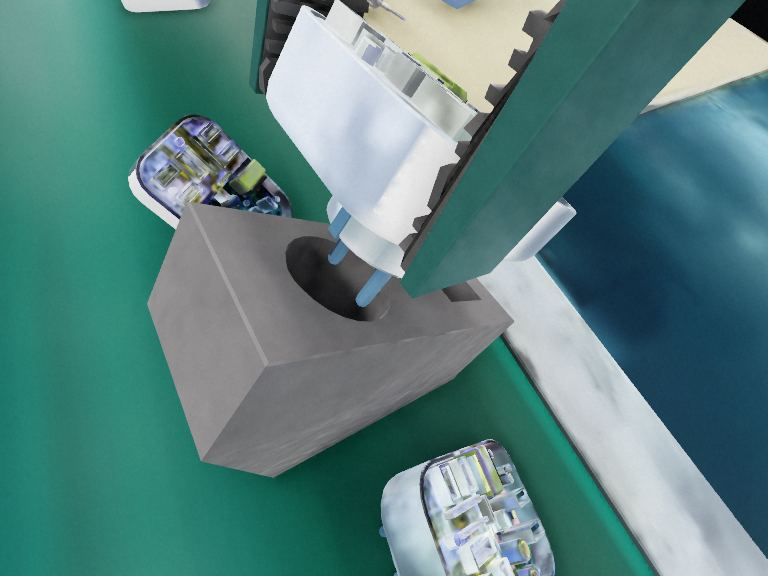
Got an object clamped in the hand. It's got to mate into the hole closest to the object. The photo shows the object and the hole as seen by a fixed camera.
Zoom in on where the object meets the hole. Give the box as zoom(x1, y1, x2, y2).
zoom(200, 0, 650, 450)
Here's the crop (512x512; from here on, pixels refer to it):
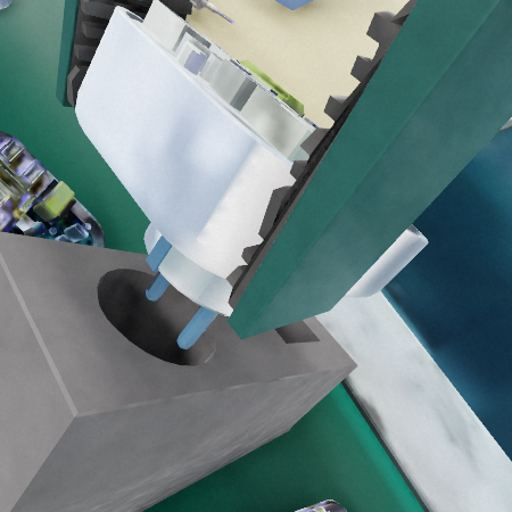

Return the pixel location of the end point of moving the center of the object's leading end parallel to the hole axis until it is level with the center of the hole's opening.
(163, 324)

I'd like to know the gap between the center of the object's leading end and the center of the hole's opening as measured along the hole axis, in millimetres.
1.1

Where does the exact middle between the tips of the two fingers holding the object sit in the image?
(183, 190)

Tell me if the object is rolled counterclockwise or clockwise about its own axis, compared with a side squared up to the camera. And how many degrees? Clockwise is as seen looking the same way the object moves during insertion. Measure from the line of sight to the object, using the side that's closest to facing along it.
36° clockwise

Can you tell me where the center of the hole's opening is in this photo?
(160, 314)

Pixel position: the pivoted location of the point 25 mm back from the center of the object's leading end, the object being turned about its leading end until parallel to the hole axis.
(213, 255)

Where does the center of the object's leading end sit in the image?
(165, 321)

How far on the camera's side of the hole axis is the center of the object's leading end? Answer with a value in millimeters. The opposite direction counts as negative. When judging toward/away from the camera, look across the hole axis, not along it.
+3.6

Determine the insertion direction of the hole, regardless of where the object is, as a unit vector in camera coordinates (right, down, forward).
[-0.55, 0.69, 0.48]

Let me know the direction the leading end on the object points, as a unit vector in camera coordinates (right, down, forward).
[-0.56, 0.68, 0.47]

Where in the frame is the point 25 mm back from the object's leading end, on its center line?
(213, 255)
